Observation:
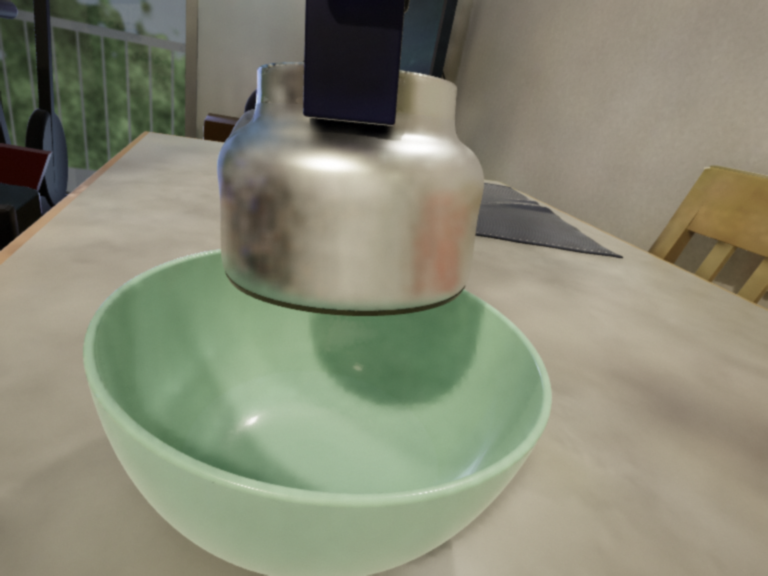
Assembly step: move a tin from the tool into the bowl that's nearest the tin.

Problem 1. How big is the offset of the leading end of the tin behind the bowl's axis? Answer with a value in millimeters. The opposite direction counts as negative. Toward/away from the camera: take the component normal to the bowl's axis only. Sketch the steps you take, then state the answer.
Bottom at [348, 272], bowl at [337, 321]
Gap along the axis ≈ 18.8 mm
Pushed straight in, it lands at [340, 319]
Its miss has a component of 2.2 px away from the viewer
Scale that way ≈ 1.35 px/mm
Offset = 2.2 / 1.35 = 1.6 mm
Answer: 1.6
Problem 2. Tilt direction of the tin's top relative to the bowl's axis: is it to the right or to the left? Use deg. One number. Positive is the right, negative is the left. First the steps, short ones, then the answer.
Bottom at [348, 272]
30 mm back along its center line: [353, 182]
If it were straight, that would be at [362, 185]
The difference has a component of 9.9 px to the left
At about 3.15 px/mm, that's 9.9 / 3.15 = 3.1 mm
Its top leans asin(3.1 / 30) = 6° that way, so its bottom points to the right
Answer: -6
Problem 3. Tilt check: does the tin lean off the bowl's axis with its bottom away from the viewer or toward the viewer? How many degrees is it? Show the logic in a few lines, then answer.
Bottom at [348, 272]
30 mm back along its center line: [353, 182]
If it were straight, that would be at [362, 185]
The difference has a component of 1.8 px away from the viewer
At about 0.64 px/mm, that's 1.8 / 0.64 = 2.8 mm
Its top leans asin(2.8 / 30) = 5° that way, so its bottom points toward the viewer
Answer: toward, 5°
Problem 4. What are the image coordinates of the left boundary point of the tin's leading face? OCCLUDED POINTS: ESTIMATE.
[230, 264]
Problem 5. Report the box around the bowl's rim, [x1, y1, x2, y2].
[94, 246, 543, 489]
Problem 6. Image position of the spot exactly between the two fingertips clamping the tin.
[353, 135]
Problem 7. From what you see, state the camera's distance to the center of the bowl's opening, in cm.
16.2 cm
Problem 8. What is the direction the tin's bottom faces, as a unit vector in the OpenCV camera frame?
[-0.08, 0.94, 0.32]
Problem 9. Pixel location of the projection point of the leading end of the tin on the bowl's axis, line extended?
[345, 273]
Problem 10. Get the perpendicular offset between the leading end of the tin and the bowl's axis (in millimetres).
1.9 mm
